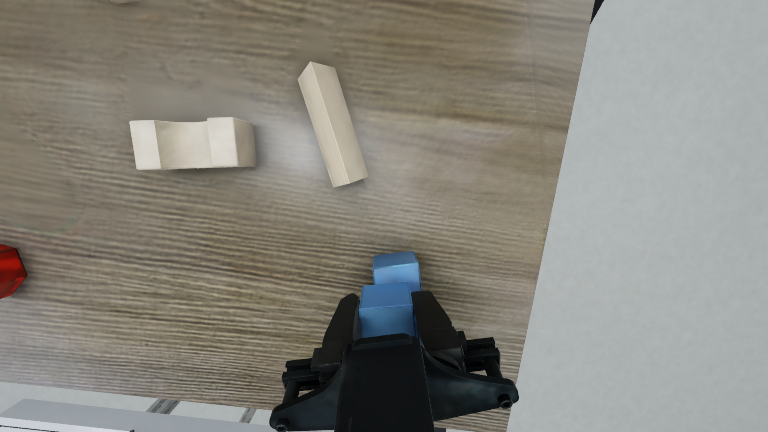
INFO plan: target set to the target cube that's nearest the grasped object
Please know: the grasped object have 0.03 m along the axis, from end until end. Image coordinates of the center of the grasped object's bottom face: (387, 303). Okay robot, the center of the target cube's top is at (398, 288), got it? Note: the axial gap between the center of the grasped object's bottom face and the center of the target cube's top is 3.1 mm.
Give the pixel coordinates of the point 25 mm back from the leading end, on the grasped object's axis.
(388, 325)
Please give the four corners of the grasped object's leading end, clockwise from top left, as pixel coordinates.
(361, 285), (408, 280), (412, 321), (367, 326)
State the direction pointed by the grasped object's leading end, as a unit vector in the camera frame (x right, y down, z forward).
[0.00, -0.22, 0.98]
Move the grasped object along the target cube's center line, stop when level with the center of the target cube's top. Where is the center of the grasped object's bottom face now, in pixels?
(387, 301)
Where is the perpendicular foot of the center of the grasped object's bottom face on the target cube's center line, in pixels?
(398, 289)
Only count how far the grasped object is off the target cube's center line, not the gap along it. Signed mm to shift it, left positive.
-7.3 mm
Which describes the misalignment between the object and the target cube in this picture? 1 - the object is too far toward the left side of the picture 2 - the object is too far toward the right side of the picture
1
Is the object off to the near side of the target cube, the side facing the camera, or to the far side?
far
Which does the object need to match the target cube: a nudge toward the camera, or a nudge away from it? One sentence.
It needs a nudge toward the camera.
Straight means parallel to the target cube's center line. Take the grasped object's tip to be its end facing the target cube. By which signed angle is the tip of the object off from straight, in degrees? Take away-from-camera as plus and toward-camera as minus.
-4°
